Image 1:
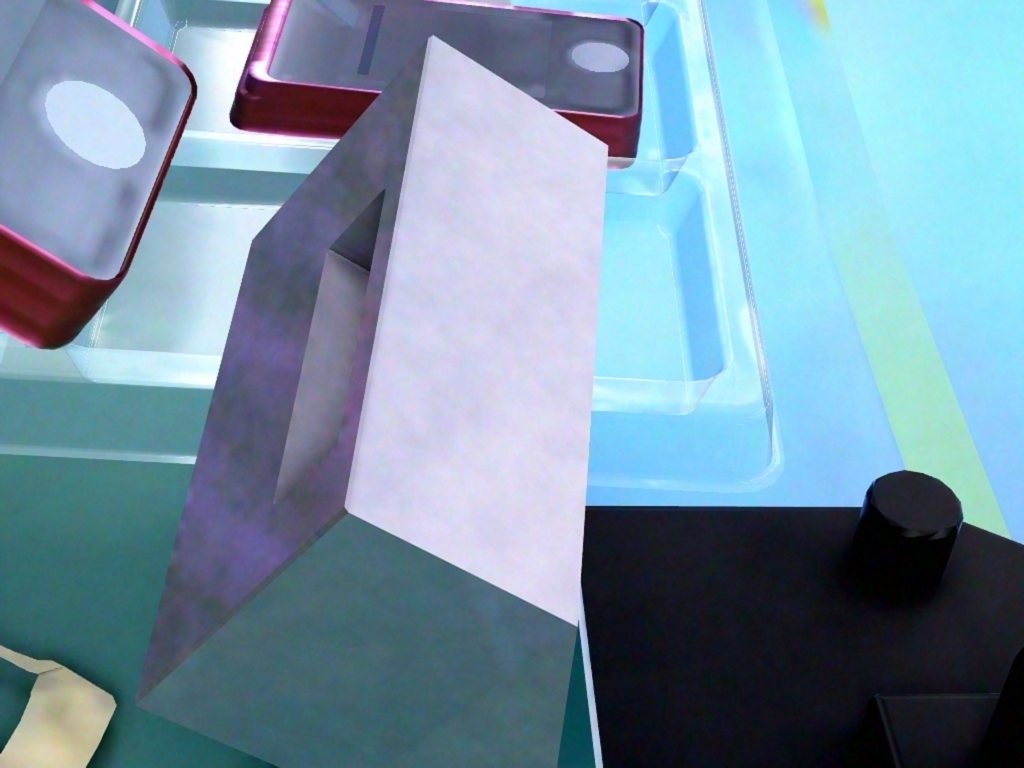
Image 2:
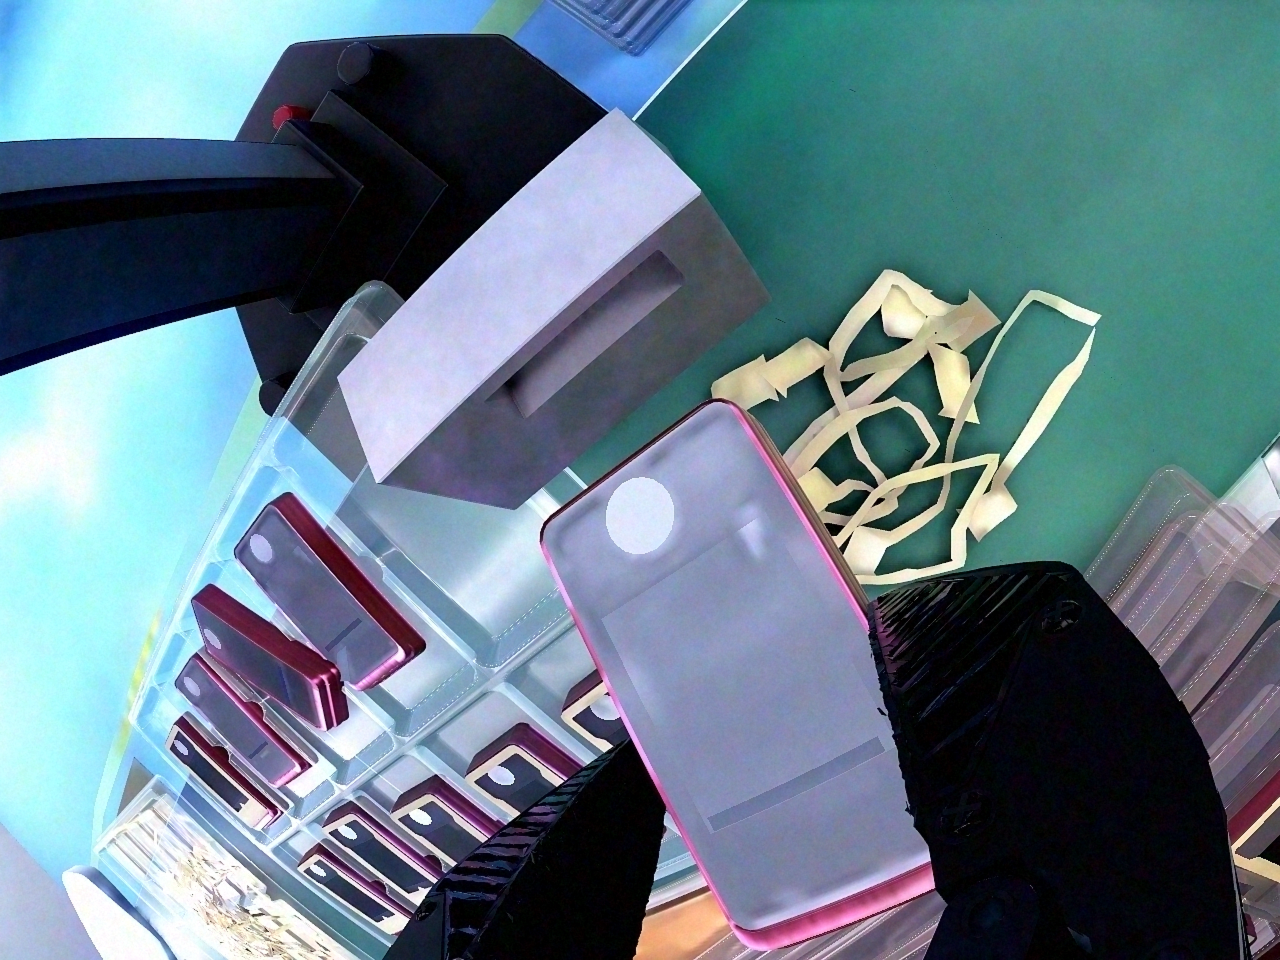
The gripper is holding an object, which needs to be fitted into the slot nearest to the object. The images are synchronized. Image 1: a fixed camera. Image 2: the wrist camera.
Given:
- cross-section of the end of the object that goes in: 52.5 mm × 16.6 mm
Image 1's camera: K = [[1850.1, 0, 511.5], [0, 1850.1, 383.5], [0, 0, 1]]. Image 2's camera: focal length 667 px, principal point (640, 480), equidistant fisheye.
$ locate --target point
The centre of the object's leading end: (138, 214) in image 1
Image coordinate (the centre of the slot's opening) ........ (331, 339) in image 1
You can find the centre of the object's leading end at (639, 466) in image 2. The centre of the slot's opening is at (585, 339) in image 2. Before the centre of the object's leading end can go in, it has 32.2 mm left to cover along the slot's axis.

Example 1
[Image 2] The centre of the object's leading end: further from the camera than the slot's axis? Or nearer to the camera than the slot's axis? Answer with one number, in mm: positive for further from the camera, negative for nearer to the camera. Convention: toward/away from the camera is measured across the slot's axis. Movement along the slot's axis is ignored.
4
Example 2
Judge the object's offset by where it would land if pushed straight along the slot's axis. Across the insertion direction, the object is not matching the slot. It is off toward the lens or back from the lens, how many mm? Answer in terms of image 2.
Back from the lens, 4 mm.
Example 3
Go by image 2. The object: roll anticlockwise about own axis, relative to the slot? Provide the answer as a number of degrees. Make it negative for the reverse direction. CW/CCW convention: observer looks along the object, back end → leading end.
2.3
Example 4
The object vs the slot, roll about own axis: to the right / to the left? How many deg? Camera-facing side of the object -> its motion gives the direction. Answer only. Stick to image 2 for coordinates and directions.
left, 2.3°
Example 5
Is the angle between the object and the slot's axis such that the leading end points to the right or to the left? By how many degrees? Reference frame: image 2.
right, 3.6°
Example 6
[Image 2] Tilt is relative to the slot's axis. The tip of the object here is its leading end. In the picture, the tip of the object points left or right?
right
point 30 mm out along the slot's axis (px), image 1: (151, 241)
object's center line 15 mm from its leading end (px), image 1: (46, 157)
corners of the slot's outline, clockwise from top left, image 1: (386, 185), (337, 445), (271, 508), (327, 249)
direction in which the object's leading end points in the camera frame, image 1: [0.79, 0.50, 0.36]
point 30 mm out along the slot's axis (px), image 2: (651, 438)
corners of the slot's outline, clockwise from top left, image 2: (482, 403), (659, 247), (688, 280), (524, 420)
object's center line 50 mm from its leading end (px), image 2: (752, 675)
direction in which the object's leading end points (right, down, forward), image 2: [-0.44, -0.82, 0.37]
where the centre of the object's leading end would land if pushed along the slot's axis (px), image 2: (571, 359)
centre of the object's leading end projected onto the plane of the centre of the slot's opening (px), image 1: (329, 318)
